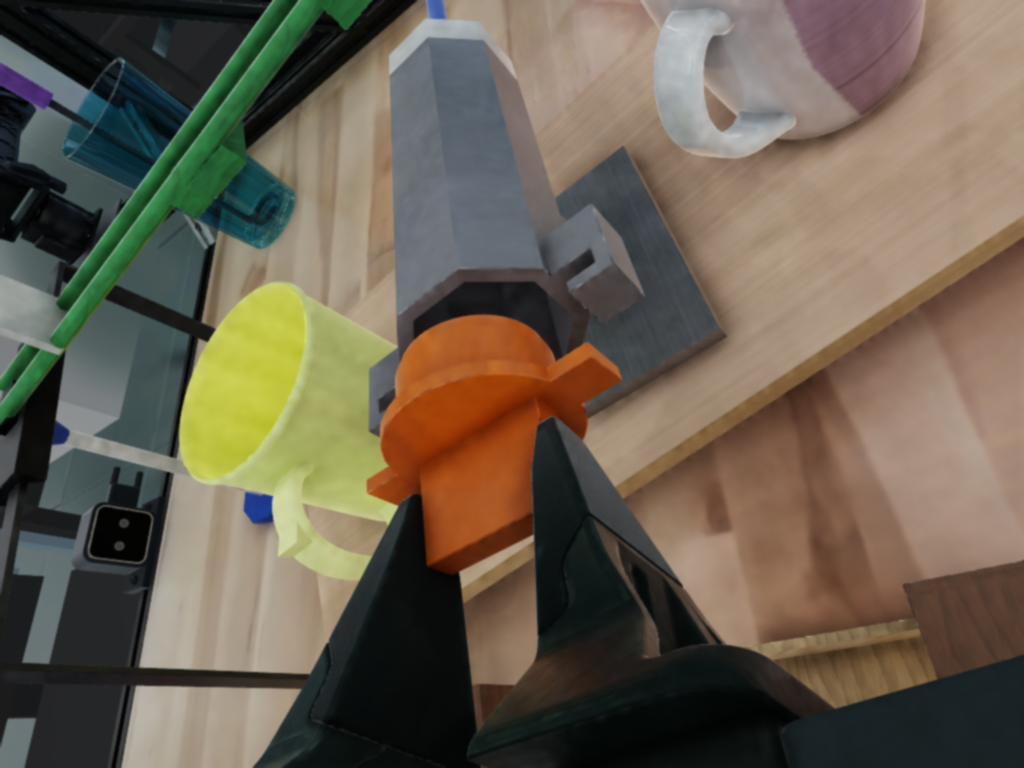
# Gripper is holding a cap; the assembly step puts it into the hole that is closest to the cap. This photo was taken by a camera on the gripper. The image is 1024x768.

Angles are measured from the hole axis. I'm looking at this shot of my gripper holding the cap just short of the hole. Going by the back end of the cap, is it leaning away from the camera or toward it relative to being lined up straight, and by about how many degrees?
Away from the camera, 3°
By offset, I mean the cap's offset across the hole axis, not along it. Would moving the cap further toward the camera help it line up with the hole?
No
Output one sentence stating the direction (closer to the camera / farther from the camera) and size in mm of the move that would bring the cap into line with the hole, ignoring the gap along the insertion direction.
Move it 3 mm farther from the camera.
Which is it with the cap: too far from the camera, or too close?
Too close to the camera, 3 mm.
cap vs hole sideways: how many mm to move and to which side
5 mm, right
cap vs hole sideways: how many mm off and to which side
5 mm, left
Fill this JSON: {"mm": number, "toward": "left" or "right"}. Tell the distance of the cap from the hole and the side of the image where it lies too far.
{"mm": 5, "toward": "left"}
